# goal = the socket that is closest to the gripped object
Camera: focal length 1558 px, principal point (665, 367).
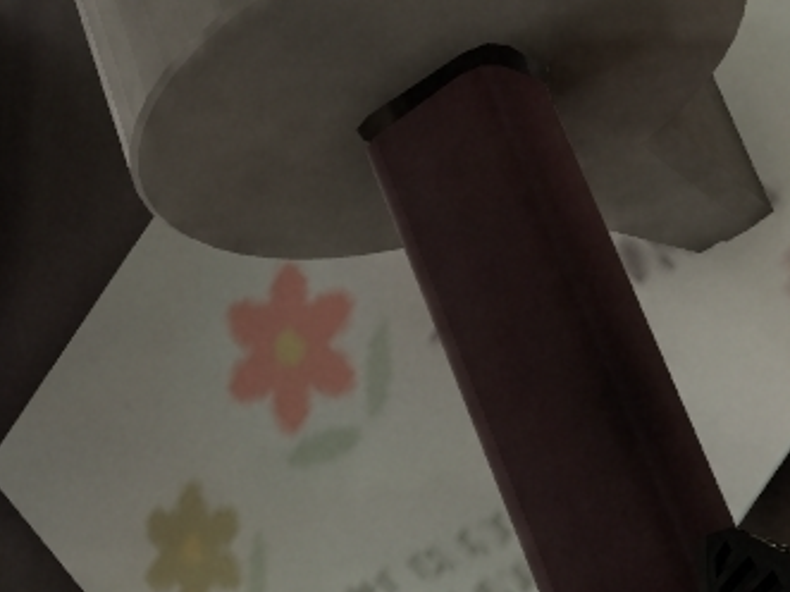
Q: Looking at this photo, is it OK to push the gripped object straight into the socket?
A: Not yet. Turn the gripped object 5° clockwise, as seen from its rear end. Then slide it straight in.

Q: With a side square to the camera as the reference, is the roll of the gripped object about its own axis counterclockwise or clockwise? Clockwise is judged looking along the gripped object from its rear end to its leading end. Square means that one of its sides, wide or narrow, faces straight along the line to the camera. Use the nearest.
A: counterclockwise
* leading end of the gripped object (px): (457, 119)
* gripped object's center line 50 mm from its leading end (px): (613, 498)
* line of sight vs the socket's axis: 62°
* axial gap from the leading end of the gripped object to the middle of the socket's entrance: 2.3 mm
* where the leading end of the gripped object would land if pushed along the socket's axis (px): (451, 103)
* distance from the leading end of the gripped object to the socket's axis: 0.6 mm
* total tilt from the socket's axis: 2°
